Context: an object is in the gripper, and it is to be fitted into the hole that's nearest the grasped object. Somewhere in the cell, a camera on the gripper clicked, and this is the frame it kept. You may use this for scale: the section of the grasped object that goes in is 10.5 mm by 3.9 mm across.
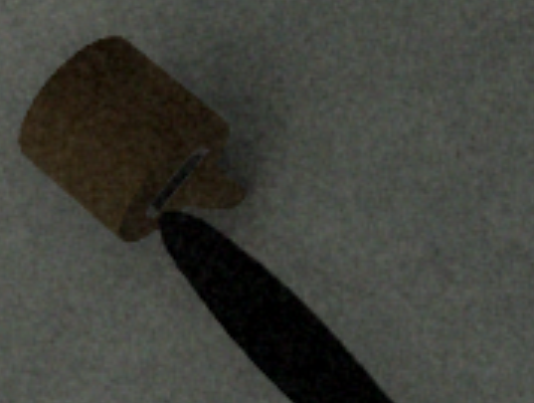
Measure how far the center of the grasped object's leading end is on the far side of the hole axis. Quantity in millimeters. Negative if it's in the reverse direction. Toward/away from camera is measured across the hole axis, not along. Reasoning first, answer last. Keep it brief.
Leading end at [162, 214], hole at [175, 182]
Gap along the axis ≈ 3.5 mm
Pushed straight in, it lands at [148, 201]
Its miss has a component of 7.7 px closer to the camera
Scale that way ≈ 1.79 px/mm
Offset = 7.7 / 1.79 = 4.3 mm
Answer: -4.3

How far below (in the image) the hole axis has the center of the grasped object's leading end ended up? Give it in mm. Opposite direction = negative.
5.5

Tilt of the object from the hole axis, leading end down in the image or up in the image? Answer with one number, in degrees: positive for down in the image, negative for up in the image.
-4
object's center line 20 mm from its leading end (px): [242, 294]
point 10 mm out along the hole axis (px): [216, 217]
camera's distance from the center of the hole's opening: 17.5 cm
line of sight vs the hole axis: 72°
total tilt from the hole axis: 4°
